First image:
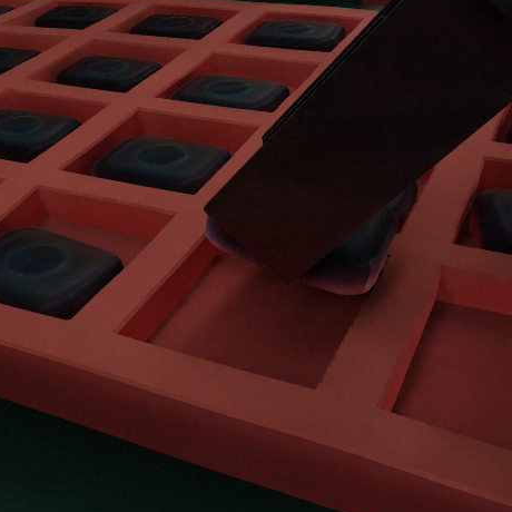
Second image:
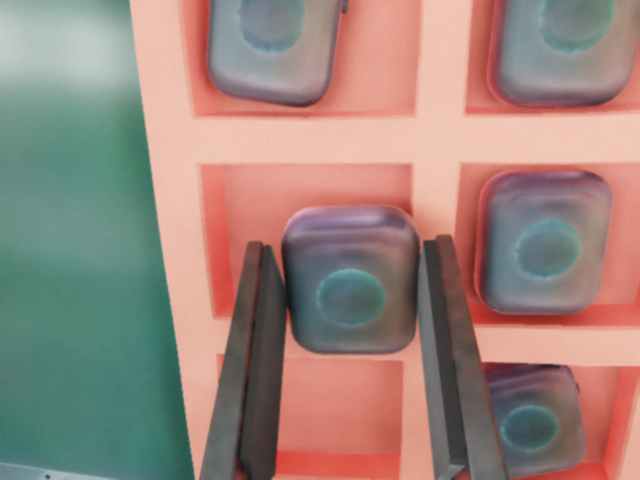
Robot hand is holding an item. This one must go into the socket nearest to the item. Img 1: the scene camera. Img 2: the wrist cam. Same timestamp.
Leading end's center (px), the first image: (296, 240)
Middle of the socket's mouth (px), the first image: (259, 292)
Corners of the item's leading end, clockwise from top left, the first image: (241, 184), (395, 237), (363, 307), (193, 243)
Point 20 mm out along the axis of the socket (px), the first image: (260, 230)
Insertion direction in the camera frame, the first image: [0.08, 0.88, 0.48]
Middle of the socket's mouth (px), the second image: (306, 247)
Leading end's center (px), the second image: (351, 274)
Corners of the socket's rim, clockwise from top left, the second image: (199, 163), (415, 163), (406, 325), (213, 319)
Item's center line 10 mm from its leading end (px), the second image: (351, 293)
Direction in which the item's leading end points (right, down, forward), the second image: [0.08, -0.48, 0.87]
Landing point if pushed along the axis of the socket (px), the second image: (352, 263)
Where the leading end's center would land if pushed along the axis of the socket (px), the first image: (295, 270)

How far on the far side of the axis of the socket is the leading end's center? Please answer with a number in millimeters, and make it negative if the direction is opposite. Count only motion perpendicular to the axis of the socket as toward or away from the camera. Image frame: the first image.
12.4

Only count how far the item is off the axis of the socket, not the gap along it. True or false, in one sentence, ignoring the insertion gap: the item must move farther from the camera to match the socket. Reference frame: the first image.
False, it must not move farther from the camera.

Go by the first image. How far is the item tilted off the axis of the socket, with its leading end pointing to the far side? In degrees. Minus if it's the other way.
3.7

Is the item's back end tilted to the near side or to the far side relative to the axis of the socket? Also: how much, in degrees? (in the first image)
Near side, 3.7°

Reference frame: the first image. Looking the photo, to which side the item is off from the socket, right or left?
Right

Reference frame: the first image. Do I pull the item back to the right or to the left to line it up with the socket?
left

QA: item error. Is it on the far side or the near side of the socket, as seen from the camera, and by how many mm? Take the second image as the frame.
Far side, 2.5 mm

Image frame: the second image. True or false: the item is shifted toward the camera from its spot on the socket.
False
